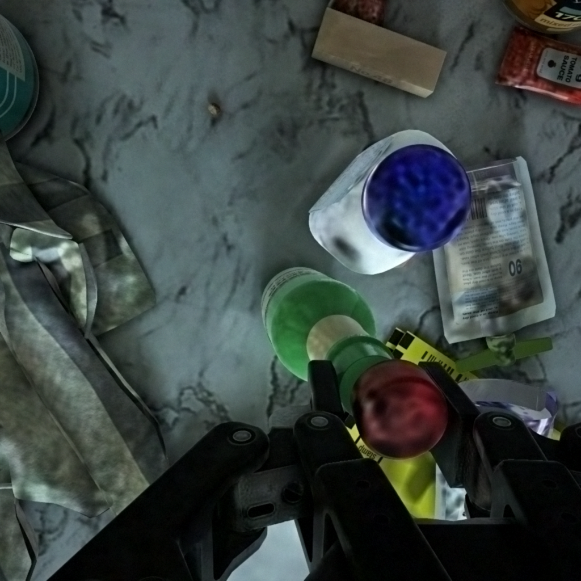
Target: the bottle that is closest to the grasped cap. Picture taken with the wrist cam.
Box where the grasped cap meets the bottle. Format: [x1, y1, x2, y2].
[330, 320, 480, 470]
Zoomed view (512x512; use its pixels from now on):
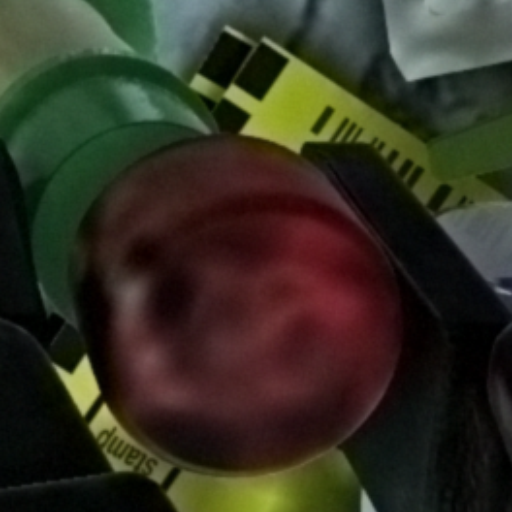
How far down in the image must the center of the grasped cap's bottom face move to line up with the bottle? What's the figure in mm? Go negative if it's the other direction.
1
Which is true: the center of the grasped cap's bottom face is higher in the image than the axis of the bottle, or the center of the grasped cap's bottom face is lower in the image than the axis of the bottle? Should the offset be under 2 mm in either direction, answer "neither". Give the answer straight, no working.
neither
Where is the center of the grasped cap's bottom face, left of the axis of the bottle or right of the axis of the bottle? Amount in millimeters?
right, 3 mm
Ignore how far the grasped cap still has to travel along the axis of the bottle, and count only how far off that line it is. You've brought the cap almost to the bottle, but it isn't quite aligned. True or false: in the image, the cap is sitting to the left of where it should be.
False
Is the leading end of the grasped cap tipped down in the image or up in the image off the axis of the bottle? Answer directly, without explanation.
up
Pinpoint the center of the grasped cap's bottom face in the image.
[210, 268]
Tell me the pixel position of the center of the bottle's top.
[148, 237]
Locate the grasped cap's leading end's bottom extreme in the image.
[201, 399]
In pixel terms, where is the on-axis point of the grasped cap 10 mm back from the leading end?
[245, 328]
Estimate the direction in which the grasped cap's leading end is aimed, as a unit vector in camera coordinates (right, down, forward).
[-0.08, -0.26, 0.96]
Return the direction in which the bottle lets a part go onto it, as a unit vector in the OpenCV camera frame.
[-0.07, -0.13, 0.99]
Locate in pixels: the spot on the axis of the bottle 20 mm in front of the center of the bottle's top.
[206, 318]
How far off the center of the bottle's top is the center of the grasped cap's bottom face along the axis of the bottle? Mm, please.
11 mm
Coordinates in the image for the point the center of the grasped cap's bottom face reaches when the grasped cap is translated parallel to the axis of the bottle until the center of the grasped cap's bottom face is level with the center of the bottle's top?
[177, 226]
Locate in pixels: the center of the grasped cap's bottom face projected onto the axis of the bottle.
[179, 280]
